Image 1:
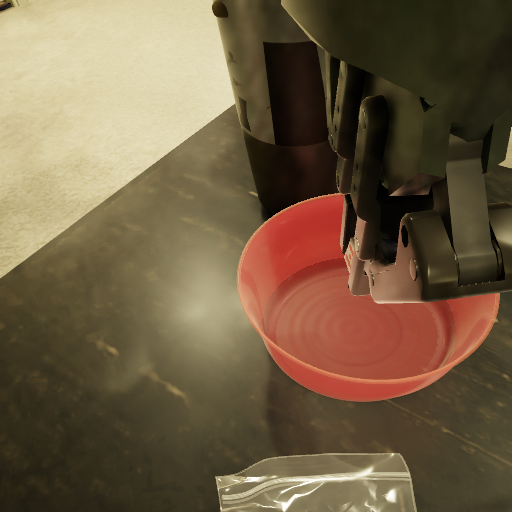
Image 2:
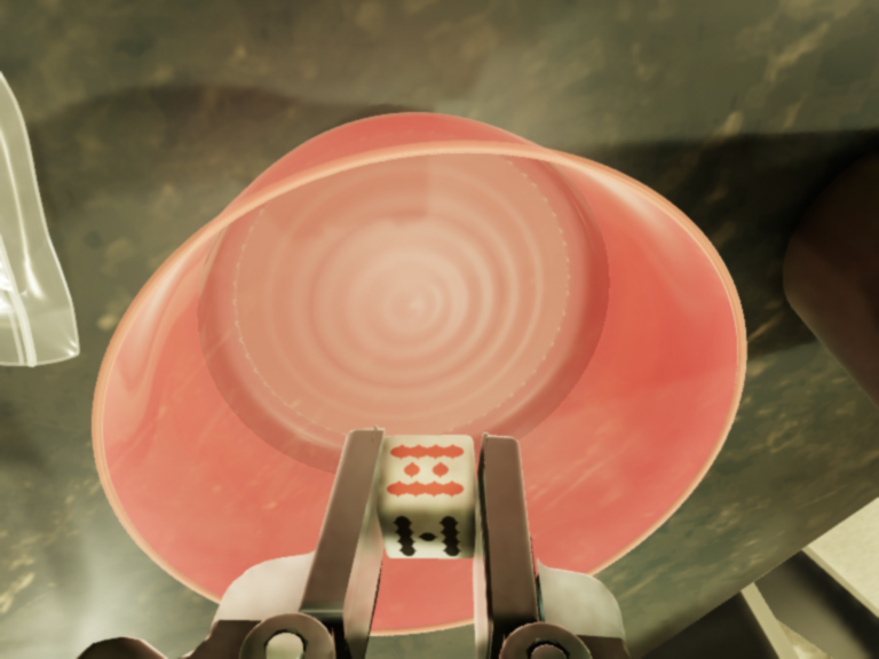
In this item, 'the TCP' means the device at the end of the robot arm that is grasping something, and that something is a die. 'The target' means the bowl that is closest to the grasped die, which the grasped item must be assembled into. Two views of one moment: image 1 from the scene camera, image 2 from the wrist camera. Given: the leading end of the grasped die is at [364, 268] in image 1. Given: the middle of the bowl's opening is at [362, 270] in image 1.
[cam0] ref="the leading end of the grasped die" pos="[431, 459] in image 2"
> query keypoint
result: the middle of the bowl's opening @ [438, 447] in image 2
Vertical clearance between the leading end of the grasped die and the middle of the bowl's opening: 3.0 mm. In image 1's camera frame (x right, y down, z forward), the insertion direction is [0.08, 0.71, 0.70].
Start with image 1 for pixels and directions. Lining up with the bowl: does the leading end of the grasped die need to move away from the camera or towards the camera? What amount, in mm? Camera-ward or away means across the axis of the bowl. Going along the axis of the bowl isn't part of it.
Away, 1.7 mm
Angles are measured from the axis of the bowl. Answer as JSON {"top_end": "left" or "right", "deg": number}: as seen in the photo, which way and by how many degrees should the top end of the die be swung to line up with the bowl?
{"top_end": "left", "deg": 11}
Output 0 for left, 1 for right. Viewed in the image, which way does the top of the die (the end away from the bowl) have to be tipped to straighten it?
0
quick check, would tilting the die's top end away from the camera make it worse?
no
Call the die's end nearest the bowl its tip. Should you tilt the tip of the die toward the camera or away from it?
toward
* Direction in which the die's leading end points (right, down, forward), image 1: [-0.08, 0.56, 0.82]
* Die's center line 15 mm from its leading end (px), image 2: [426, 532]
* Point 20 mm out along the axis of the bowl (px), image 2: [458, 533]
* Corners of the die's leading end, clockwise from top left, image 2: [382, 432], [473, 432], [476, 484], [392, 484]
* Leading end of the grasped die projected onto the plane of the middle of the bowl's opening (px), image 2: [428, 448]
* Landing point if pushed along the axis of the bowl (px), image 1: [363, 273]
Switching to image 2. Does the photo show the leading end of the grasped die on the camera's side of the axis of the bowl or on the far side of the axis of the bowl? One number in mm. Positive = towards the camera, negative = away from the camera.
0.4
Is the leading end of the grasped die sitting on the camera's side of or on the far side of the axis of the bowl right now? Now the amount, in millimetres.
Camera's side, 0.4 mm
